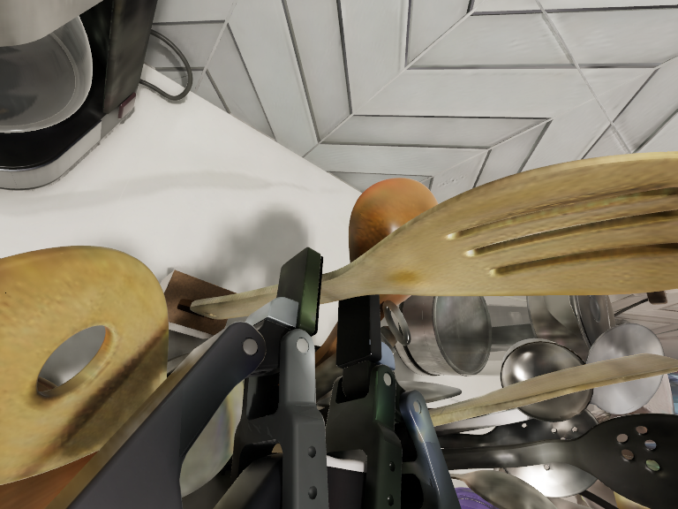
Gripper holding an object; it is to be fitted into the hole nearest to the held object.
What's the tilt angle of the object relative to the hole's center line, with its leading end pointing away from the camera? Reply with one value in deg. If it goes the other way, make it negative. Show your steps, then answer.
Leading end at [201, 311]
50 mm back along its center line: [225, 306]
If it were straight, that would be at [221, 305]
The difference has a component of 3.9 px farther from the camera
At about 1.39 px/mm, that's 3.9 / 1.39 = 2.8 mm
Its rear end leans asin(2.8 / 50) = 3° that way, so its leading end points closer to the camera
So: -3

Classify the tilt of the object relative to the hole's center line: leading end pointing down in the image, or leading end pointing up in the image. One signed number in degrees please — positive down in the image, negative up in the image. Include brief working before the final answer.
Leading end at [201, 311]
50 mm back along its center line: [225, 306]
If it were straight, that would be at [221, 305]
The difference has a component of 2.1 px down in the image
At about 1.37 px/mm, that's 2.1 / 1.37 = 1.5 mm
Its rear end leans asin(1.5 / 50) = 2° that way, so its leading end points up in the image
So: -2

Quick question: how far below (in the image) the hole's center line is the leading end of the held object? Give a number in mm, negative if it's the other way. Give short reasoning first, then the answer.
Leading end at [201, 311], hole at [198, 308]
Gap along the axis ≈ 0.2 mm
Pushed straight in, it lands at [201, 311]
Its miss has a component of 3.6 px down in the image
Scale that way ≈ 1.19 px/mm
Offset = 3.6 / 1.19 = 3.0 mm
So: 3.0

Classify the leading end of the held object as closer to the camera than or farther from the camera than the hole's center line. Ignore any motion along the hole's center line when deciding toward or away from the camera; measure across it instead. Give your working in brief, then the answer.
Leading end at [201, 311], hole at [198, 308]
Gap along the axis ≈ 0.2 mm
Pushed straight in, it lands at [201, 311]
Its miss has a component of 2.5 px farther from the camera
Scale that way ≈ 1.26 px/mm
Offset = 2.5 / 1.26 = 2.0 mm
So: farther

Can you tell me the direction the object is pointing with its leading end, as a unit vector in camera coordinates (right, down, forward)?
[-0.66, 0.20, 0.73]

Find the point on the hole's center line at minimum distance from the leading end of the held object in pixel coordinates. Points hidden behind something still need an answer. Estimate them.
[198, 308]

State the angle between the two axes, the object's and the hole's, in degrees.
4
